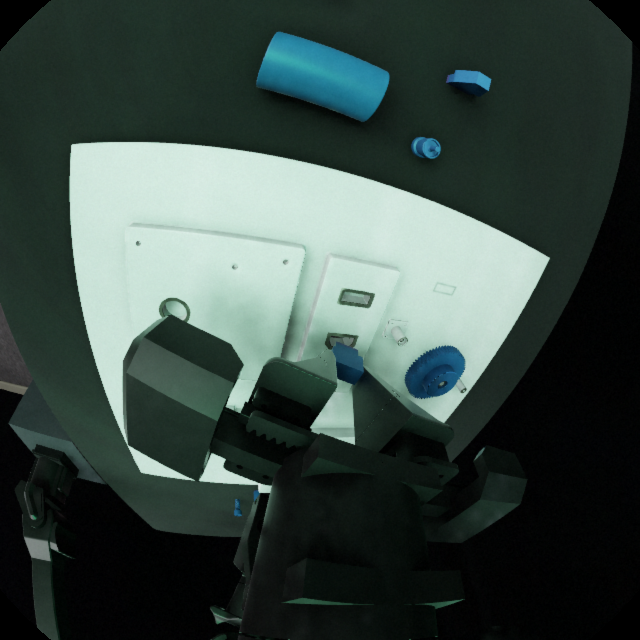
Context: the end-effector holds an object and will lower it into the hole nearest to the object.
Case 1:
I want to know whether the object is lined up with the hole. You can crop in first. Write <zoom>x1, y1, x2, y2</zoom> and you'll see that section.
<zoom>290, 290, 390, 390</zoom>
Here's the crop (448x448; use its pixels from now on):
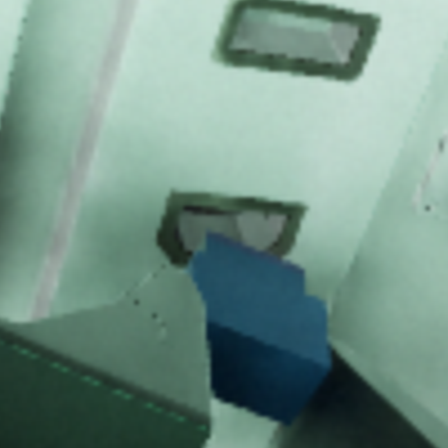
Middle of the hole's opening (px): [227, 234]
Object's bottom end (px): [245, 268]
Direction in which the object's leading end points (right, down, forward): [0.09, -0.44, 0.89]
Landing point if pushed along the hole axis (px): [228, 219]
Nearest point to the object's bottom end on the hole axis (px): [244, 283]
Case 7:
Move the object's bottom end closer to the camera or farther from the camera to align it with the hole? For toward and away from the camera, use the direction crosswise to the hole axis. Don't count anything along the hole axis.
Farther
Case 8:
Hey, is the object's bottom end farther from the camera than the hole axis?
No
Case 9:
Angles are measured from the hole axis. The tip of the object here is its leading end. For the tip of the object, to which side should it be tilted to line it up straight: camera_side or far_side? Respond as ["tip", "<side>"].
["tip", "camera_side"]
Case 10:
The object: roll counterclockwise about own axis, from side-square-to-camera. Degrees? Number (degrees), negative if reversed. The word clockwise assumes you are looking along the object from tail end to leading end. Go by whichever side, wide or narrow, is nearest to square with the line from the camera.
-24
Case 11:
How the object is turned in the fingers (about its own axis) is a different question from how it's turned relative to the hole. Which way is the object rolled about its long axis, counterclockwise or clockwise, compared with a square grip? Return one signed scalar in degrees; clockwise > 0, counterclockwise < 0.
-3
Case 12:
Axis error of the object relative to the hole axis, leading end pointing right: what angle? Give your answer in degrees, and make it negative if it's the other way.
11
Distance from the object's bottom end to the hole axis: 3.0 mm
